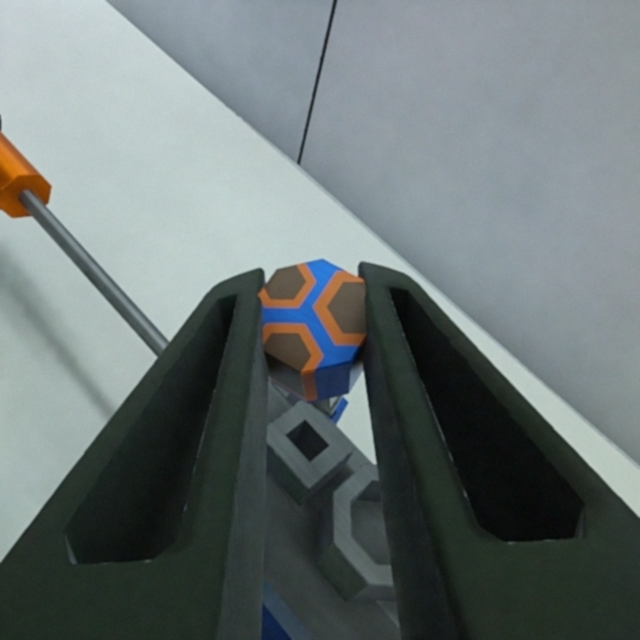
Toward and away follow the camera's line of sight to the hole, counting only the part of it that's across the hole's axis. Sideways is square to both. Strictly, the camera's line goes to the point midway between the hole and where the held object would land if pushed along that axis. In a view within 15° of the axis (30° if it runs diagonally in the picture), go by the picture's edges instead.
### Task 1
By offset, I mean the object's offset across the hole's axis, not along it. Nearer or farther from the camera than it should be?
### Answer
nearer
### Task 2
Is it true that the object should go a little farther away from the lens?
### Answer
Yes
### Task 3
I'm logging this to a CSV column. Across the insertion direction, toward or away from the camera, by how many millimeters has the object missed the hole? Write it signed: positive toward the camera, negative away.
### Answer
0.9
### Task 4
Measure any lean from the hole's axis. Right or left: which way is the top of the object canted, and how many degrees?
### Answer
Left, 7 degrees
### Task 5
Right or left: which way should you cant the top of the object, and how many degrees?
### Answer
Right, 7 degrees
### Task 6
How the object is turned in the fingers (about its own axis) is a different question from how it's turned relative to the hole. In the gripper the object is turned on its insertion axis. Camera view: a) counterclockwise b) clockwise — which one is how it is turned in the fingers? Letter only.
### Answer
b
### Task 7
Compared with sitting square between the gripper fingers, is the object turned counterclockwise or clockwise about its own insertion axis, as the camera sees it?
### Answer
Clockwise
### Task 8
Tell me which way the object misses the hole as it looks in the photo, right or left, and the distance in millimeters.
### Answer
Left, 1.5 millimeters
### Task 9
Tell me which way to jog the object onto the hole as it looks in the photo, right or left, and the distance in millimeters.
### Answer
Right, 1.5 millimeters
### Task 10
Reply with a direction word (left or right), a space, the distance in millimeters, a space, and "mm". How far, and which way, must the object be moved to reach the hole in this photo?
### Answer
right 1.5 mm
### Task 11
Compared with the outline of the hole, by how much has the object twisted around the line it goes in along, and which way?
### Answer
Anticlockwise, 15°.
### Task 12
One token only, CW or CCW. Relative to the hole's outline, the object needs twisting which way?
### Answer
CW
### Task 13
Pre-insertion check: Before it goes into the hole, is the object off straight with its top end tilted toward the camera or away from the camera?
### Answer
Its top end is tilted 19° toward the camera.
